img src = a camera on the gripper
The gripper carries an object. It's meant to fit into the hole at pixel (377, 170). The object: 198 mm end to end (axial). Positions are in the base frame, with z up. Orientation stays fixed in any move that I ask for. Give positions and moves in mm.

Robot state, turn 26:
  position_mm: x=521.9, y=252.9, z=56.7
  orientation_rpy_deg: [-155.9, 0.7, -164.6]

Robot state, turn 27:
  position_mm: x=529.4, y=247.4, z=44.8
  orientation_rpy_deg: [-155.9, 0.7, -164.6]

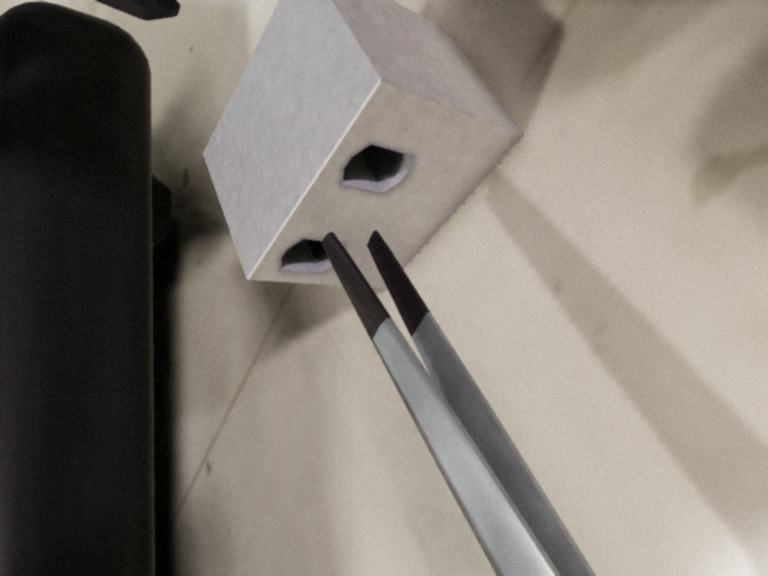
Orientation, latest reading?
[-155.9, 0.7, -164.6]
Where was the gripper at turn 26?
x=521.9, y=252.9, z=56.7
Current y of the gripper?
247.4
